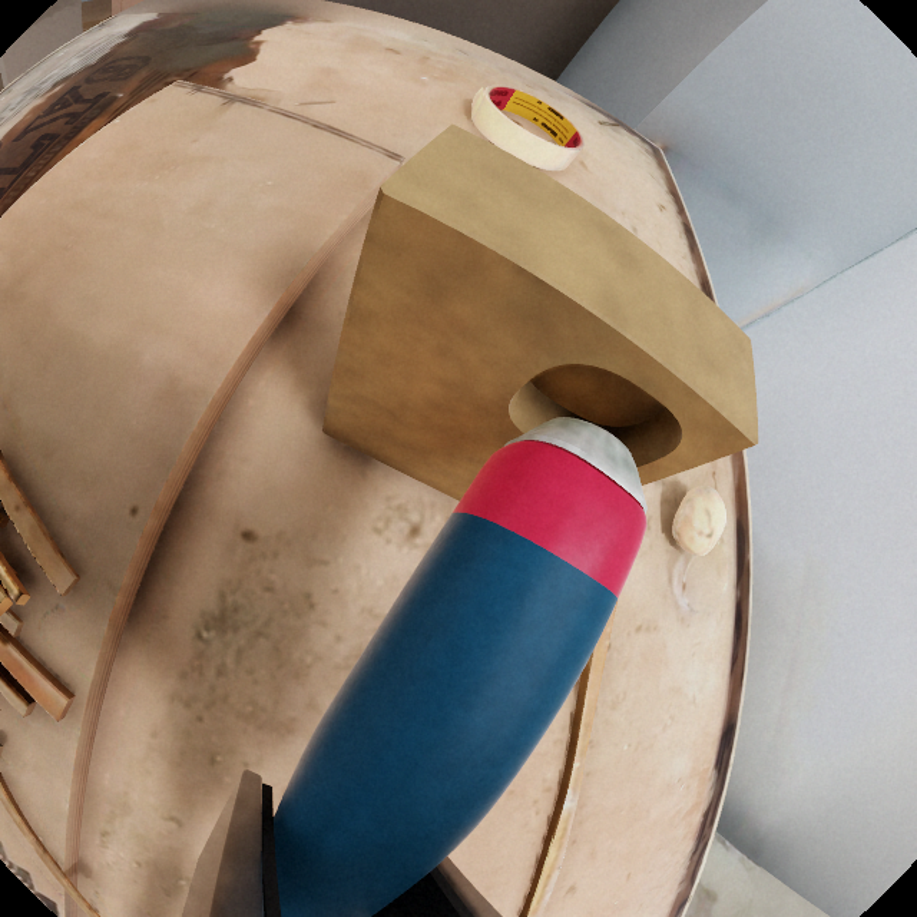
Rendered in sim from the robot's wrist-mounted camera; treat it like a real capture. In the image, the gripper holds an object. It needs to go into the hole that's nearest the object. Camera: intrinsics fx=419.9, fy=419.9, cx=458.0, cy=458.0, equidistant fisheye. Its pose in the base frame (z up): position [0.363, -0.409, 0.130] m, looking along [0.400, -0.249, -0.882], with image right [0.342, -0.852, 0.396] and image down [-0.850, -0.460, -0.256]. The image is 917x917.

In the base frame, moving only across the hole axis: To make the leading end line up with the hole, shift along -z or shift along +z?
-z

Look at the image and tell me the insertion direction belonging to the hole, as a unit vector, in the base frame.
[1.00, 0.00, 0.00]

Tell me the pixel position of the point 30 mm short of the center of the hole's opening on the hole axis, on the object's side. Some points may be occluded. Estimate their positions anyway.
(557, 565)

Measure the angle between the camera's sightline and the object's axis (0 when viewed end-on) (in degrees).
65°

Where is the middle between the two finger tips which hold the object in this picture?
(315, 854)

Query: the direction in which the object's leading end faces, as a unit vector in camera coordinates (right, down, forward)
[0.51, -0.83, 0.25]

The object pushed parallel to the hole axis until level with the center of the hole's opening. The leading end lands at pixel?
(597, 415)

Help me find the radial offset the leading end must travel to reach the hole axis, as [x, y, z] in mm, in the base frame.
[0.0, -1.9, -3.5]

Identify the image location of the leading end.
(591, 442)

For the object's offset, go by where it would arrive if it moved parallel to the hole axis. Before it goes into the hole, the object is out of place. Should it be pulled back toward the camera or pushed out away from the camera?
Pushed out

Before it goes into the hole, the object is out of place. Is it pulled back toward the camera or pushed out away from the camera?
Pulled back

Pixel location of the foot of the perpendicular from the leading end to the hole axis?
(587, 451)

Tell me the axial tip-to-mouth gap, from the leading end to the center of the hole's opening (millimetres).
6.3 mm

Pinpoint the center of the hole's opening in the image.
(593, 426)

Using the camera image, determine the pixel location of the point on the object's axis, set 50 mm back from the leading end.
(458, 682)

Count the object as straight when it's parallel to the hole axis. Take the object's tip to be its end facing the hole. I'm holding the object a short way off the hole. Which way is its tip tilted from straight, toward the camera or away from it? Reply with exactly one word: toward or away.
toward

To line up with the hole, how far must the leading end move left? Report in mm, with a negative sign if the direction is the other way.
0.4

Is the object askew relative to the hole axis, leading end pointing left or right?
Right
